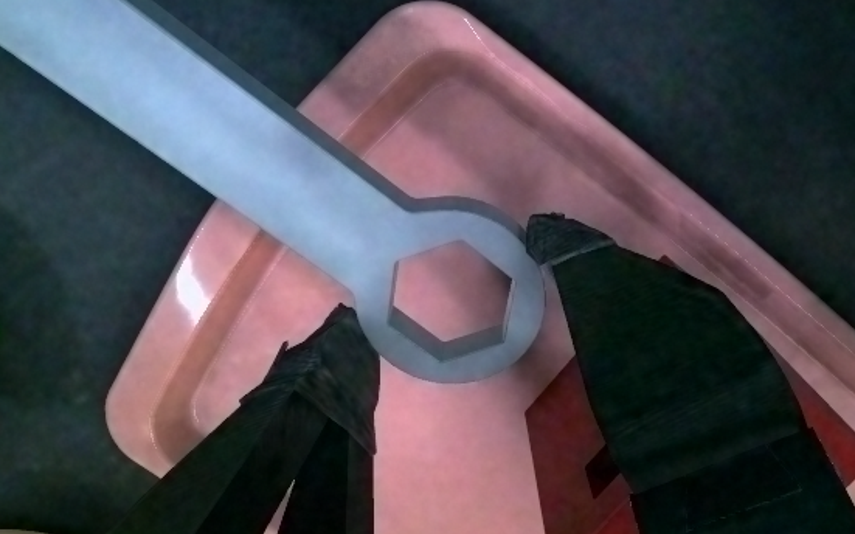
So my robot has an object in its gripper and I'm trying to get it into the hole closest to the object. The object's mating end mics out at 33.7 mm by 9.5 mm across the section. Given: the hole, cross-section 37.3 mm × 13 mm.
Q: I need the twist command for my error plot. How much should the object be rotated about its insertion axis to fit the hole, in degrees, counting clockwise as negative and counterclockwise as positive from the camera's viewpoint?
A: 6°

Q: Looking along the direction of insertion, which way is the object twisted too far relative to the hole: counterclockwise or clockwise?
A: clockwise

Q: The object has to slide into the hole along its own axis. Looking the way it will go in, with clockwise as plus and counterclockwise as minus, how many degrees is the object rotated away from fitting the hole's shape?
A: +6°

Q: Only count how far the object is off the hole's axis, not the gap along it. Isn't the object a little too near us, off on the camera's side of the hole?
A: No

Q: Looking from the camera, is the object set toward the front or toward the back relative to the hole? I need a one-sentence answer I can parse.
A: It is set toward the back.

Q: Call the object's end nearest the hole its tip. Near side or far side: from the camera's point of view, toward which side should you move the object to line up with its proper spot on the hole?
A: Near side

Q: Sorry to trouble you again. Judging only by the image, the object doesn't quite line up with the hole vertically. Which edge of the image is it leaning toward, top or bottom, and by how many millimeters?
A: Bottom, 2.2 mm

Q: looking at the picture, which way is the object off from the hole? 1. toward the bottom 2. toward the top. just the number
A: 1

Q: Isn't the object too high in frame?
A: No
